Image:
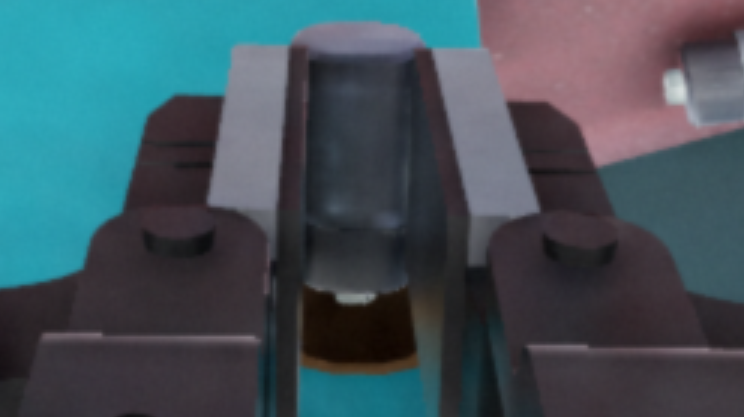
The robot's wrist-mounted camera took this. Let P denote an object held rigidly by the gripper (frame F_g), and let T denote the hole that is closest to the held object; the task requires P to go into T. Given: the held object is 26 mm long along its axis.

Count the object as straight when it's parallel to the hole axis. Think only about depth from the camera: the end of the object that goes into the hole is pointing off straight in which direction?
Toward the camera

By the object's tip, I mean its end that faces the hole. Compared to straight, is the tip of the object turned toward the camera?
Yes

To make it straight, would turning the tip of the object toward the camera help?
No
